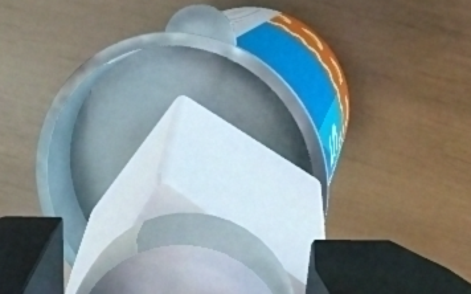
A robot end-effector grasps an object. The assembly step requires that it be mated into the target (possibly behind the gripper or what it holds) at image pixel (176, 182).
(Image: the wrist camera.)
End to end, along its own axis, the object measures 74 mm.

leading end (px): [208, 200]
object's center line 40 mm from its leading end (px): [194, 267]
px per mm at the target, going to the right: 4.4
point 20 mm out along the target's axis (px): [144, 215]
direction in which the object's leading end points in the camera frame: [-0.02, -0.02, 1.00]
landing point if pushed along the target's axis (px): [217, 189]
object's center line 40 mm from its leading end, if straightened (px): [141, 287]
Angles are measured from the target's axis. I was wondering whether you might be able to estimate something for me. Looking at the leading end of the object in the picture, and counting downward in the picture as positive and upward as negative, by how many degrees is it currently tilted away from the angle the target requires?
+5°
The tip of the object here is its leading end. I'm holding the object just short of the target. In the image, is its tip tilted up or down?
Down
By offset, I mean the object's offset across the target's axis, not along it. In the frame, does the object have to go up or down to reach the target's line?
It has to go up in the frame.
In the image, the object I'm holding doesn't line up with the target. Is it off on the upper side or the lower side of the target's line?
lower
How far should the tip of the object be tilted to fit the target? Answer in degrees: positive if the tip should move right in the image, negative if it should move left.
+12°
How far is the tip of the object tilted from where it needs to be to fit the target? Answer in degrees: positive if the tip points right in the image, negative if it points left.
-12°
